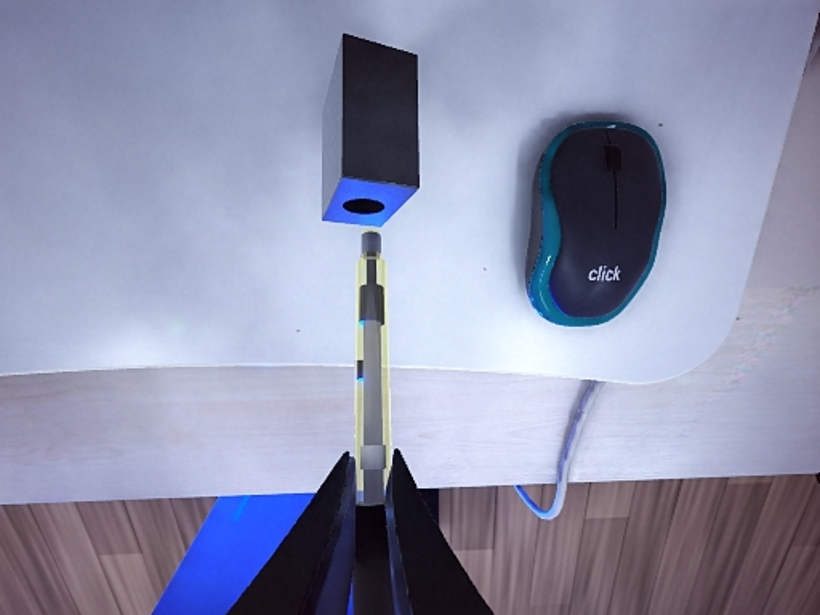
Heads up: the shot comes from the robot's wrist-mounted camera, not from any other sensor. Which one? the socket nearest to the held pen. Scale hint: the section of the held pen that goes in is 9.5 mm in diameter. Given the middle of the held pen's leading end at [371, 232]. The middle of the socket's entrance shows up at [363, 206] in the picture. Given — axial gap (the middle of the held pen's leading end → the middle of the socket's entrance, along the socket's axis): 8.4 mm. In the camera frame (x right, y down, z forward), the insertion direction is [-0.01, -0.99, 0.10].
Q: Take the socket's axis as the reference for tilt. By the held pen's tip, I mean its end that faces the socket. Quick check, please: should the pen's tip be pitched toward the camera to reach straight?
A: Yes
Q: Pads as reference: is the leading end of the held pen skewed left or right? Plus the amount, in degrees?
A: 0.0°
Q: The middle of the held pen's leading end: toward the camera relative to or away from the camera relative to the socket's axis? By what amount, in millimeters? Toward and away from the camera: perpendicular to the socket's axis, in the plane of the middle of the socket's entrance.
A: Away, 0.9 mm
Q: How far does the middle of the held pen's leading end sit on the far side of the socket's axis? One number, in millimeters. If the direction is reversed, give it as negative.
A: +0.9
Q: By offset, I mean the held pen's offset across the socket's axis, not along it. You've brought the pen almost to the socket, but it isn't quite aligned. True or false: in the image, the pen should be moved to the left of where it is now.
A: True
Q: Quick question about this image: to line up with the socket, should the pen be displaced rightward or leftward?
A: It should be displaced leftward.
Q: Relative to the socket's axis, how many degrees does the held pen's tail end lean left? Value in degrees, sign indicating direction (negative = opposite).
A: -0.2
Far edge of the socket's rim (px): [364, 214]
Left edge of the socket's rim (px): [342, 206]
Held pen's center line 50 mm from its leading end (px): [372, 388]
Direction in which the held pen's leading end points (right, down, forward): [-0.05, -0.93, 0.36]
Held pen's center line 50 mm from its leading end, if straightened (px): [371, 389]
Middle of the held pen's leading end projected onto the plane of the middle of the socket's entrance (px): [370, 208]
